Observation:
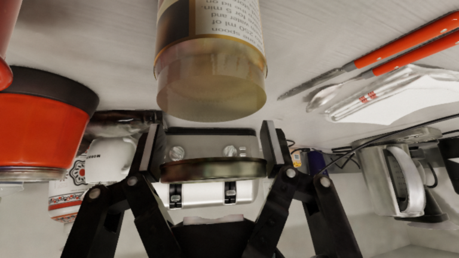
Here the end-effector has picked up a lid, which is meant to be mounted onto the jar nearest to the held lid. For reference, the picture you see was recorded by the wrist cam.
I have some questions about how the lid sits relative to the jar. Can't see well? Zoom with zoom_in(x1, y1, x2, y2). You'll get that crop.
zoom_in(80, 20, 310, 250)
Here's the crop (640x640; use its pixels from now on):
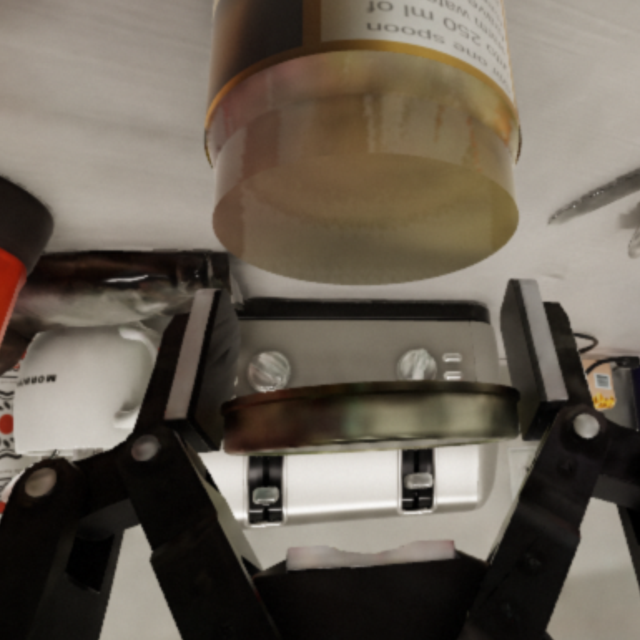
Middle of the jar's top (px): (369, 236)
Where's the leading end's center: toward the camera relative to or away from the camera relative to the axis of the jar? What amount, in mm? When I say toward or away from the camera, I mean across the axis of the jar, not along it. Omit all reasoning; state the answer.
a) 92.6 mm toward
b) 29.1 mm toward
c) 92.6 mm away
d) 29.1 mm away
d
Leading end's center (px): (373, 402)
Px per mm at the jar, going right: 4.4
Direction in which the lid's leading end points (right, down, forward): [-0.06, -0.96, 0.29]
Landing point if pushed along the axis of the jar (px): (369, 280)
